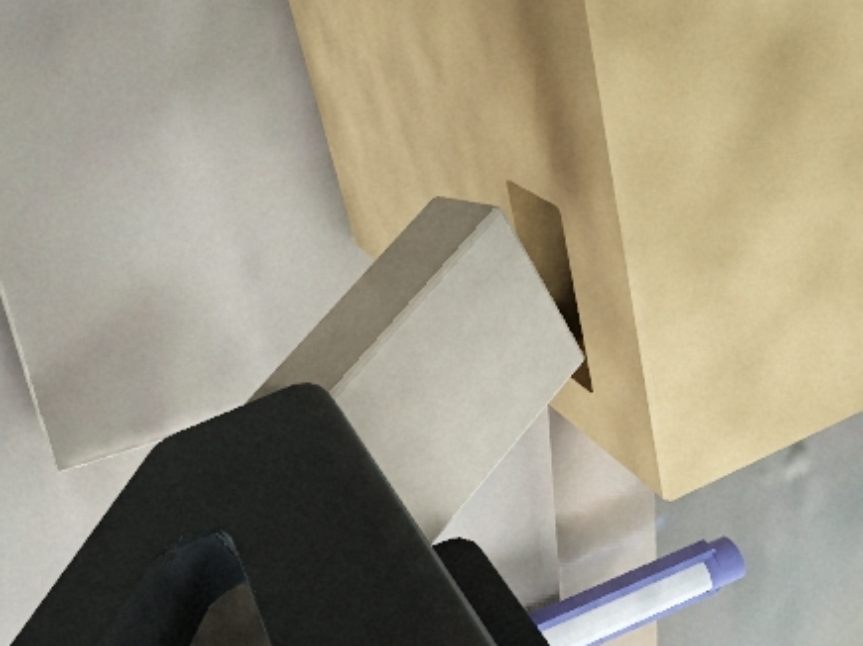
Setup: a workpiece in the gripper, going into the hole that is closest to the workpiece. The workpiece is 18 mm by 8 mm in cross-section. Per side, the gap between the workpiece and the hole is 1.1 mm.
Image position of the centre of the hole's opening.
[549, 287]

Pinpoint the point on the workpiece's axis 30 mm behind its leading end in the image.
[281, 543]

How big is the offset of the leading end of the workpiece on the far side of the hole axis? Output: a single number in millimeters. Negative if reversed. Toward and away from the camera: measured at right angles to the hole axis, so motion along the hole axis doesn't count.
-12.6

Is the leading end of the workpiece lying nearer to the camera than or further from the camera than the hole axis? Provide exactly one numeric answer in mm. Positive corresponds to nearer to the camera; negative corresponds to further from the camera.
12.6

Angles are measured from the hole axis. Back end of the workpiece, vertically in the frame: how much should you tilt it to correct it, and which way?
24°, up

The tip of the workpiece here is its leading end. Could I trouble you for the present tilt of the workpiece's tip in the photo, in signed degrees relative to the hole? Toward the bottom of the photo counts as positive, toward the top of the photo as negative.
-24°

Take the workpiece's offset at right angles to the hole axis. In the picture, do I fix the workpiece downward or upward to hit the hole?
Fix it downward in the picture.

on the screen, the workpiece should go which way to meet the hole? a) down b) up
a

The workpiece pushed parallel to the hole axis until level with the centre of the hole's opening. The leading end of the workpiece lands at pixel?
[591, 243]

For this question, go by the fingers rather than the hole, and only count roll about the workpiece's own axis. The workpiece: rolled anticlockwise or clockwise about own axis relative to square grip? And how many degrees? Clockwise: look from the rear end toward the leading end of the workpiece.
anticlockwise, 1°

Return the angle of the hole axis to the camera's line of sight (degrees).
68°

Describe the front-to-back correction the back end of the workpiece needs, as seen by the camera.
Leaning away from the camera

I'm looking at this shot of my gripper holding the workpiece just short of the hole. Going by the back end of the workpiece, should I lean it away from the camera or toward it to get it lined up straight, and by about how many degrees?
Away from the camera, 7°

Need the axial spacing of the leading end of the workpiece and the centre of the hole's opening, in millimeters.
7.7 mm

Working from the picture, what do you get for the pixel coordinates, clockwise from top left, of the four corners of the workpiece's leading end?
[434, 192], [502, 204], [588, 358], [521, 339]

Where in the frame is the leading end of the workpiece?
[512, 277]

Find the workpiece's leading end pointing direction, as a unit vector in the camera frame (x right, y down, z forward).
[0.65, -0.71, 0.27]
